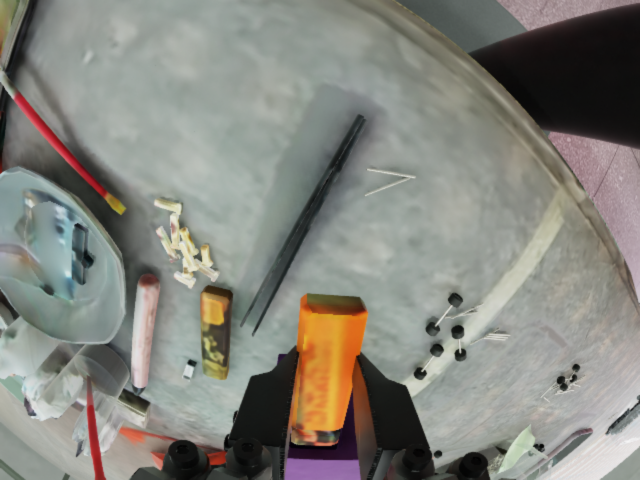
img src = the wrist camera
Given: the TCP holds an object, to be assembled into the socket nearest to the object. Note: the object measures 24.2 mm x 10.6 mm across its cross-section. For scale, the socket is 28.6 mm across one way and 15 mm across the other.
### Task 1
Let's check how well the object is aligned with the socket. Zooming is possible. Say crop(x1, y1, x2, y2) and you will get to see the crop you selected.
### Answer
crop(230, 300, 410, 480)
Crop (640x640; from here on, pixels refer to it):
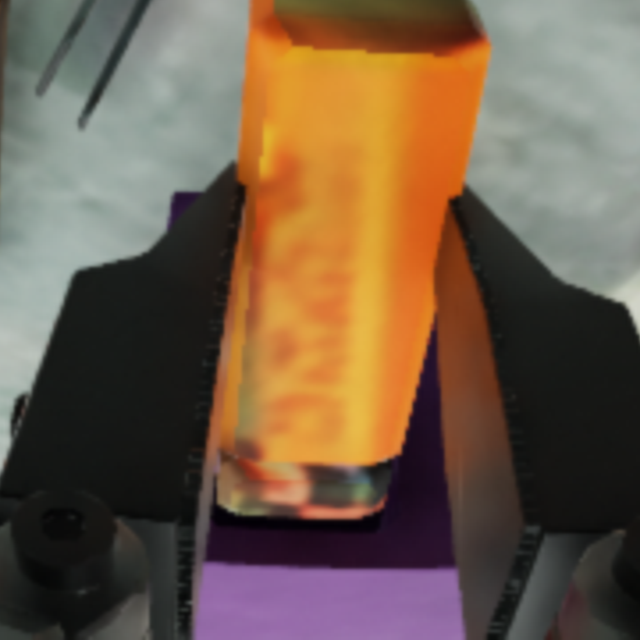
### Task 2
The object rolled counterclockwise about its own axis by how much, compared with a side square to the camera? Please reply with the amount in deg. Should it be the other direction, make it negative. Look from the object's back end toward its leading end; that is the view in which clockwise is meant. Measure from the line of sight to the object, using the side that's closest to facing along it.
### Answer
8
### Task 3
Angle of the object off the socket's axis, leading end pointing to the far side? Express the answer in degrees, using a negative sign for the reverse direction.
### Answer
-7
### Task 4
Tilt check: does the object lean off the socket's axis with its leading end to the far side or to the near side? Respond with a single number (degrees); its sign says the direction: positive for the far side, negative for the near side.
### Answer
-7
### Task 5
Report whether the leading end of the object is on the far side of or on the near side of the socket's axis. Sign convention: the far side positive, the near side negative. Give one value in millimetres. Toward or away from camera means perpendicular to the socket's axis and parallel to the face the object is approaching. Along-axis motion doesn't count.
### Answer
-2
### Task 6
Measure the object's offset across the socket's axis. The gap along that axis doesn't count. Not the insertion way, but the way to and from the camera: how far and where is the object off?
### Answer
2 mm too close to the camera
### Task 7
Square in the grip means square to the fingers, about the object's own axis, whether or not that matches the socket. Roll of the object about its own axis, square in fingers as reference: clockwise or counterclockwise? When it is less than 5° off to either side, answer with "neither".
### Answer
neither
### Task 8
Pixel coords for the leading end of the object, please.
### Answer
x=298, y=495
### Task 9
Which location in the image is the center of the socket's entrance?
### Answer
x=300, y=487
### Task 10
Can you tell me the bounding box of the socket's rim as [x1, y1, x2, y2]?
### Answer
[200, 440, 400, 532]
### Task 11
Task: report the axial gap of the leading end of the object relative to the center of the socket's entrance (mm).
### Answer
2 mm
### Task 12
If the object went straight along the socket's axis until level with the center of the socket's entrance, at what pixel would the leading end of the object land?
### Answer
x=297, y=500
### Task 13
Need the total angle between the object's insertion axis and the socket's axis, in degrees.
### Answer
7°
